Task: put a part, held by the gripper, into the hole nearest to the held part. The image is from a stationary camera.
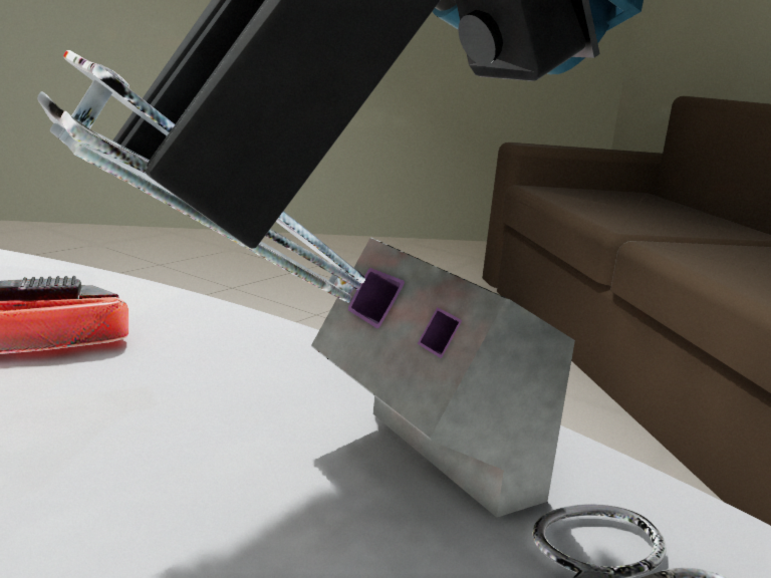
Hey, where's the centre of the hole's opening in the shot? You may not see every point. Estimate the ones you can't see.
[374, 295]
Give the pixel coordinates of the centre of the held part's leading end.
[355, 288]
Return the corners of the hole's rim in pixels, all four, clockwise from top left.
[371, 268], [401, 283], [378, 325], [350, 307]
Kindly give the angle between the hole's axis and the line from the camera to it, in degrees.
54
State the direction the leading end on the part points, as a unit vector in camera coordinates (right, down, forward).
[0.63, 0.43, 0.65]
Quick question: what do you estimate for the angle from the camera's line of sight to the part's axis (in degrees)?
52
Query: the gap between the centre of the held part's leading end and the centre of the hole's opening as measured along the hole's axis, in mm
2.5
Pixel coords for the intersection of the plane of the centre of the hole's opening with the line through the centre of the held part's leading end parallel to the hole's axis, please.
[362, 292]
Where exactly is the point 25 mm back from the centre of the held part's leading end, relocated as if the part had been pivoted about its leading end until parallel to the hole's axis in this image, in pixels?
[270, 242]
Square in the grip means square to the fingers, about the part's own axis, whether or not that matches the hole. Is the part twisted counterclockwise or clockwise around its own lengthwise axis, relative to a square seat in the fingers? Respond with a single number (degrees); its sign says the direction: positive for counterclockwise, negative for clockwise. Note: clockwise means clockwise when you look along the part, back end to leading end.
-5
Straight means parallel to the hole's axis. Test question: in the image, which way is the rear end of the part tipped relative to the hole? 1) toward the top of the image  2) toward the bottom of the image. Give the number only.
1
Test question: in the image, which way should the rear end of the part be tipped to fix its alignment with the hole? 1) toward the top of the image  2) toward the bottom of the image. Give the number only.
2
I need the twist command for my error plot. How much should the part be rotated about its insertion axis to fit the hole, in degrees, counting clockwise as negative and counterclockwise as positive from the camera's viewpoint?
4°
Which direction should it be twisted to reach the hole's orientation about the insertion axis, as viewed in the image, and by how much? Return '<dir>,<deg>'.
counterclockwise,4
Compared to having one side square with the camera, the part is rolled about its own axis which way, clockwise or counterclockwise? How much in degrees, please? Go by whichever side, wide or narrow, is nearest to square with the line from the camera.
2° clockwise
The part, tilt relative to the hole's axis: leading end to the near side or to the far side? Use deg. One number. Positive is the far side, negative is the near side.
4
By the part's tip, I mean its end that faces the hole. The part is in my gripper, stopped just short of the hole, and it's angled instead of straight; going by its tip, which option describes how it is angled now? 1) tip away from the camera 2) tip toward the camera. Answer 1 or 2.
1
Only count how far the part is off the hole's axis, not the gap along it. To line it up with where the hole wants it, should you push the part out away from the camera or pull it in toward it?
Pull in
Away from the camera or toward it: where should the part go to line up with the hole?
Toward it
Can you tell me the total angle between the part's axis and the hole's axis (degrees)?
6
